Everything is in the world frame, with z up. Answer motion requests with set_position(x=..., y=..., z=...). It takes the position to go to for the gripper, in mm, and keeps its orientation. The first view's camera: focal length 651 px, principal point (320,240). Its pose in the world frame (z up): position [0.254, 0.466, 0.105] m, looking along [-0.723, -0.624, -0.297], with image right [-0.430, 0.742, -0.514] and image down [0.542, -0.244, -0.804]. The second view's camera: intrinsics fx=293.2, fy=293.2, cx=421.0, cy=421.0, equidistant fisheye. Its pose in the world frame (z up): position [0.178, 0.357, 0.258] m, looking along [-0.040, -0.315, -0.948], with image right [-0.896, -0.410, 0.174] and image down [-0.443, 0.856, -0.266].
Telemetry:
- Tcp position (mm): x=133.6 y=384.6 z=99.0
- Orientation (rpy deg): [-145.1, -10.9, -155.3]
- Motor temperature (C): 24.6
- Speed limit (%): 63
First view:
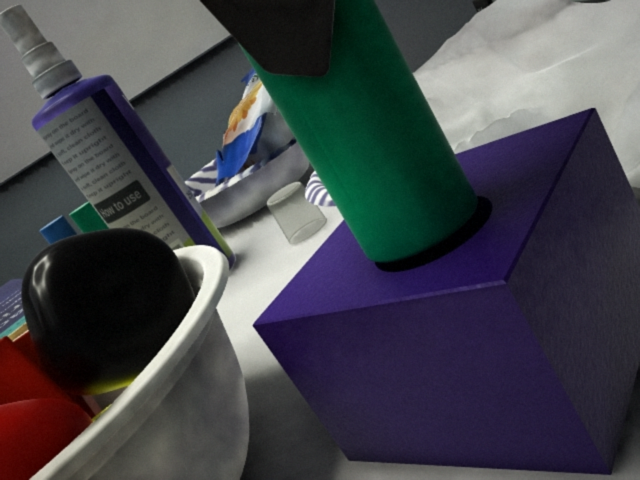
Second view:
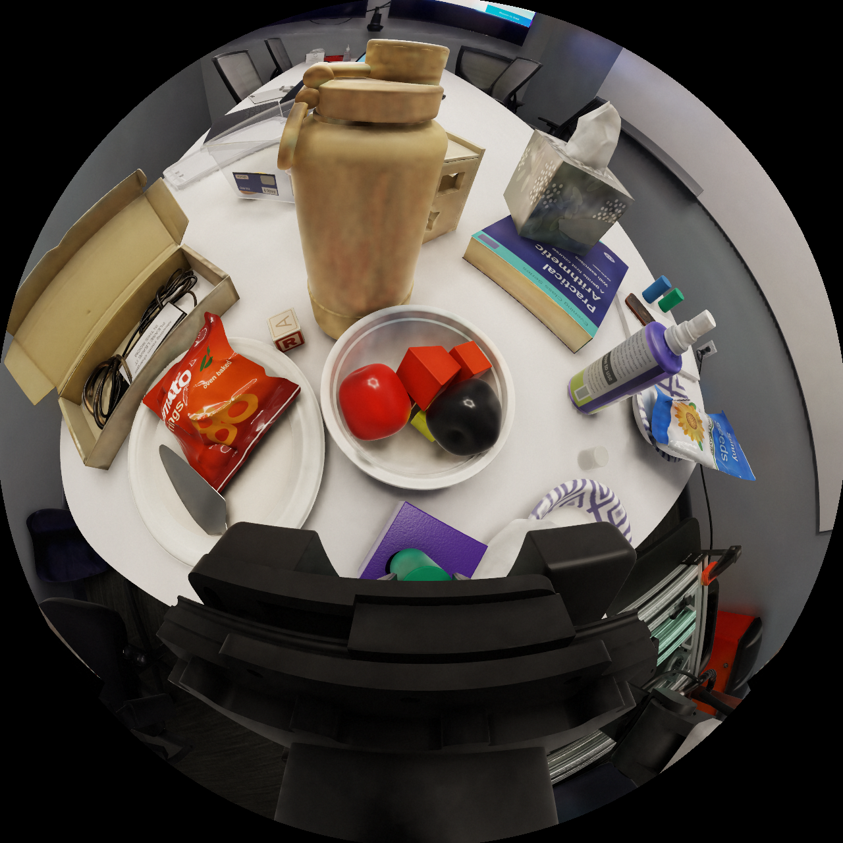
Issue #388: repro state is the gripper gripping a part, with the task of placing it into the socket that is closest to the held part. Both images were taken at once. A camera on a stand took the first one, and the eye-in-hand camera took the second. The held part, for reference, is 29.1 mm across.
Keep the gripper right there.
set_position(x=133.6, y=384.6, z=99.0)
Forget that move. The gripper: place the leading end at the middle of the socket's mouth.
set_position(x=135.4, y=387.5, z=97.8)
